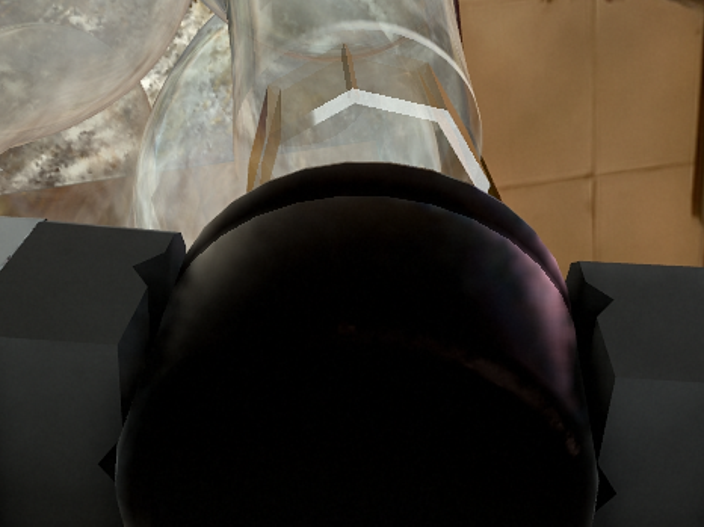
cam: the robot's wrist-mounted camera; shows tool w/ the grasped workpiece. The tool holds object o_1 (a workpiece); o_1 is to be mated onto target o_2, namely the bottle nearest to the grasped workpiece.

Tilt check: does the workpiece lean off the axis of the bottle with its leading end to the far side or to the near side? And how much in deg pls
near side, 5 deg
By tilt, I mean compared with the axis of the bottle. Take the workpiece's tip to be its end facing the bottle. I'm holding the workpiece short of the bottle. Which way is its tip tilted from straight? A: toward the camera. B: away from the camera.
A
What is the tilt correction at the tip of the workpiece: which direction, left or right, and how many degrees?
Left, 9°
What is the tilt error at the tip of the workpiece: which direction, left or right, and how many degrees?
Right, 9°
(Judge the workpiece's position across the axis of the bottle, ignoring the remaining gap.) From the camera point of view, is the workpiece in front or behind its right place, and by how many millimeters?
In front, 2 mm
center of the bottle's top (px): (368, 202)
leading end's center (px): (373, 325)
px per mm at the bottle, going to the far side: 8.8
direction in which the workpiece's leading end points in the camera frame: [0.00, -0.53, 0.85]
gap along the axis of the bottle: 24 mm
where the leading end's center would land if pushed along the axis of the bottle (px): (352, 183)
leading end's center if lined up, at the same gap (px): (393, 348)
